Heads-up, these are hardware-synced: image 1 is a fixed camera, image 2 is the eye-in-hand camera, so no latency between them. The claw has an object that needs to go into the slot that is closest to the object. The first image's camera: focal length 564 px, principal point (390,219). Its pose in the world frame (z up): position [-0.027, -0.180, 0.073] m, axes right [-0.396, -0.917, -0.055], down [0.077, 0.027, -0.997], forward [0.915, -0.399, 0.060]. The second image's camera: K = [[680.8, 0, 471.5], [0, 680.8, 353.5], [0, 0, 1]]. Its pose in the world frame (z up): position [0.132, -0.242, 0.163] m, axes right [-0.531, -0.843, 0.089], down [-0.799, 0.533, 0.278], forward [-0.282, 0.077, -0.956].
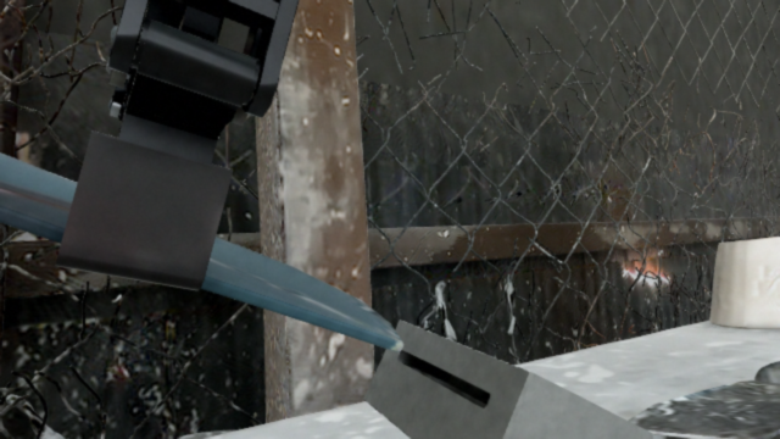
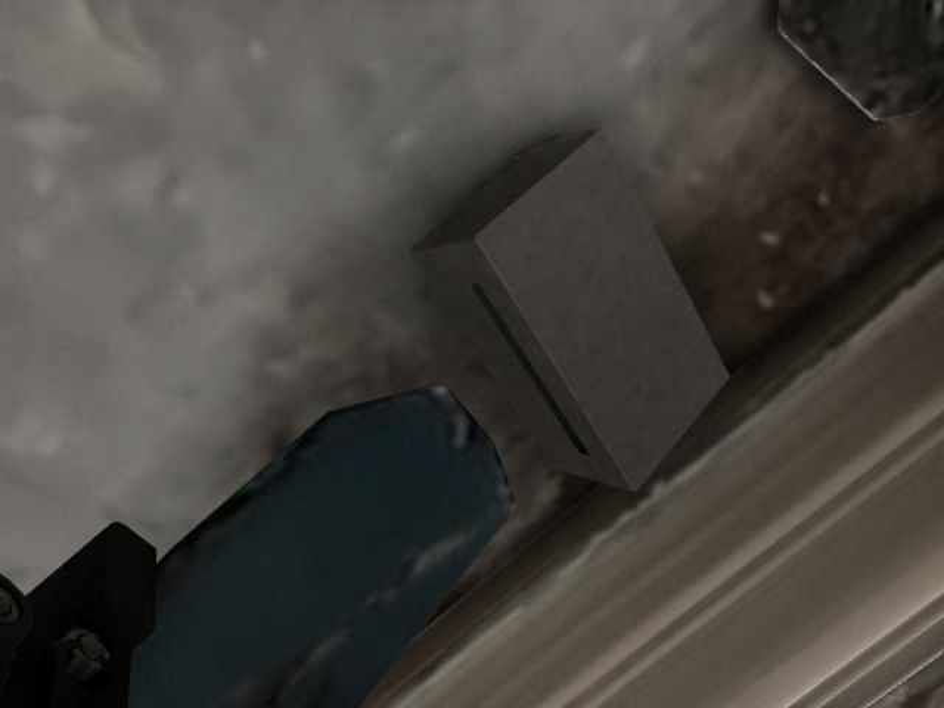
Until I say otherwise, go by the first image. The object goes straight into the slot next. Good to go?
Not yet. Swing the object's back end 5° up in the image and 3° away from the camera, pivoting on its leading end. Turn it 10° counterclockwise, as seen from its back end. Move the object 5 mm down in the image and 3 mm toward the camera. Then slide it straight in.
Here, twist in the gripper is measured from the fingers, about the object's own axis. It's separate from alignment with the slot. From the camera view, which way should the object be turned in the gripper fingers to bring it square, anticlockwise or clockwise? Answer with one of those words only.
anticlockwise
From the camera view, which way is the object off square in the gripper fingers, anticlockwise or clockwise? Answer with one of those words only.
clockwise
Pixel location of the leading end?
(382,321)
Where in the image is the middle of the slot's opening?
(437,374)
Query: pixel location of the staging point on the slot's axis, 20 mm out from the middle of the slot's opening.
(363,340)
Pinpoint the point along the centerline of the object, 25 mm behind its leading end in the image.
(281,283)
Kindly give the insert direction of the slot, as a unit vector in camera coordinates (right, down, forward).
[0.81, 0.46, 0.36]
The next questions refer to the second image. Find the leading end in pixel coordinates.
(480,423)
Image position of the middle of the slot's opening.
(532,374)
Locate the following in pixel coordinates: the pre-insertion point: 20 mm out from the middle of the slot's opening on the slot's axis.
(459,448)
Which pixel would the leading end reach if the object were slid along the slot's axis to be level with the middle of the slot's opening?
(541,361)
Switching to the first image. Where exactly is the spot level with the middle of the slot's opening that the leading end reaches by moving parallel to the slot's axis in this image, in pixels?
(439,349)
